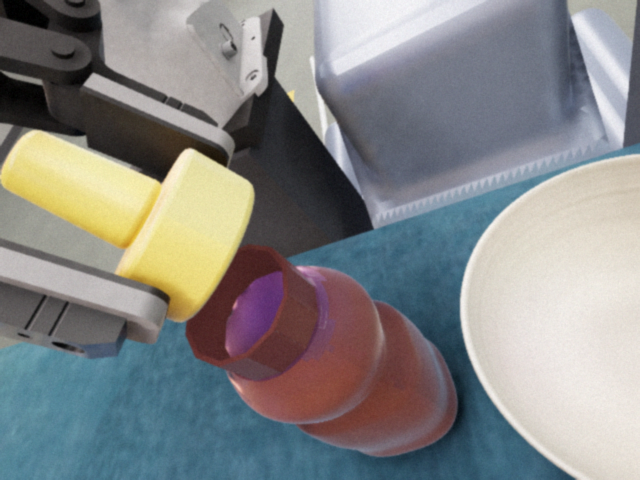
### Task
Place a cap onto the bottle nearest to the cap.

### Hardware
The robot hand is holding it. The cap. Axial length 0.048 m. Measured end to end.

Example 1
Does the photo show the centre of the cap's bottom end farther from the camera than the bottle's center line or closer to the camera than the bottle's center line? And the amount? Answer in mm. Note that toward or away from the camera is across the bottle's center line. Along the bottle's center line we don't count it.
5.3 mm farther
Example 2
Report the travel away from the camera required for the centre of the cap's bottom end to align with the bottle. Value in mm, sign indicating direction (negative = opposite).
-5.3
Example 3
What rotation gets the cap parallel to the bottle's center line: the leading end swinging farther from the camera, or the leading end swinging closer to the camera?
Farther
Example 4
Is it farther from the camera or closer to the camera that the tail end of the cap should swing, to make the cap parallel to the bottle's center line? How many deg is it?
24° closer
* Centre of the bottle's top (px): (234, 300)
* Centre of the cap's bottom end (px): (216, 251)
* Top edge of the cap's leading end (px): (250, 184)
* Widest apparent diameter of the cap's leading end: 156 px
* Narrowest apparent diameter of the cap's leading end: 34 px
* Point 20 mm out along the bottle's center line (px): (179, 268)
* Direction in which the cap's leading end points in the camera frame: [0.80, 0.44, 0.41]
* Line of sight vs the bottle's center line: 48°
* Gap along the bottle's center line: 10.2 mm
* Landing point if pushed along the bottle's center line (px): (240, 268)
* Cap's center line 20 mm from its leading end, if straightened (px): (158, 210)
